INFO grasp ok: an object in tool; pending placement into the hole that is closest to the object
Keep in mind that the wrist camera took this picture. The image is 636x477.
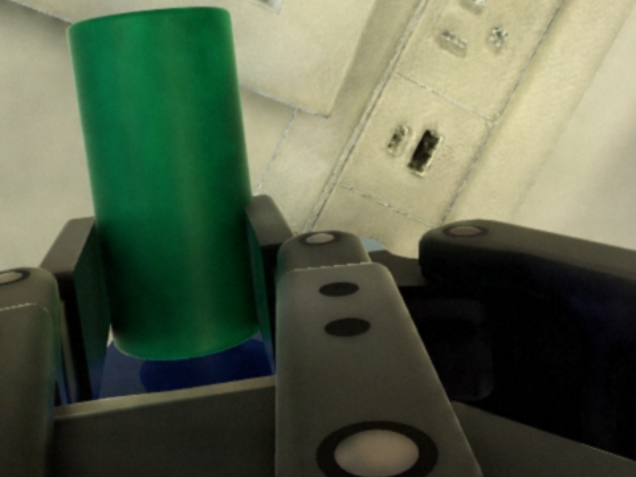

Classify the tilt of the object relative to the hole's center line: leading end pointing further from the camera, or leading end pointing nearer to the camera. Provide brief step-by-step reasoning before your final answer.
If it were straight, the object would be seen about 64° from end-on
It's seen about 71° from end-on
Its tail end leans 71 - 64 = 7° further from the camera, so its leading end points nearer to the camera
=> Nearer
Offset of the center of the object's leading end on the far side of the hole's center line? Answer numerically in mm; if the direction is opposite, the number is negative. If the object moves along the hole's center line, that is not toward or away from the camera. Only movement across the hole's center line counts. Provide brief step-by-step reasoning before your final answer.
Leading end at (191, 331), hole at (217, 369)
Gap along the axis ≈ 11.2 mm
Pushed straight in, it lands at (191, 383)
Its miss has a component of 13.9 px nearer to the camera
Scale that way ≈ 2.5 px/mm
Offset = 13.9 / 2.5 = 5.6 mm
=> -5.6
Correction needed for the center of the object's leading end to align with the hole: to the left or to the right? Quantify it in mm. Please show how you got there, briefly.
Leading end at (191, 331), hole at (217, 369)
Gap along the axis ≈ 11.2 mm
Pushed straight in, it lands at (191, 383)
Its miss has a component of 25.2 px to the left
Scale that way ≈ 5.0 px/mm
Offset = 25.2 / 5.0 = 5.0 mm
=> 5.0 mm right
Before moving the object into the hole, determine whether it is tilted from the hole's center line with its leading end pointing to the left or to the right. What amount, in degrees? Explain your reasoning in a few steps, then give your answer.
Leading end at (191, 331)
50 mm back along its center line: (155, 71)
If it were straight, that would be at (189, 70)
The difference has a component of 35.0 px to the left
At about 5.6 px/mm, that's 35.0 / 5.6 = 6.2 mm
Its tail end leans asin(6.2 / 50) = 7° that way, so its leading end points to the right
=> 7° right
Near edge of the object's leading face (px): (188, 360)
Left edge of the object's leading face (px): (114, 342)
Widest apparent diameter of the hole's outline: 153 px
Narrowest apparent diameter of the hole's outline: 76 px
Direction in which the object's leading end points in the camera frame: [0.12, 0.98, 0.14]
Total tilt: 9°
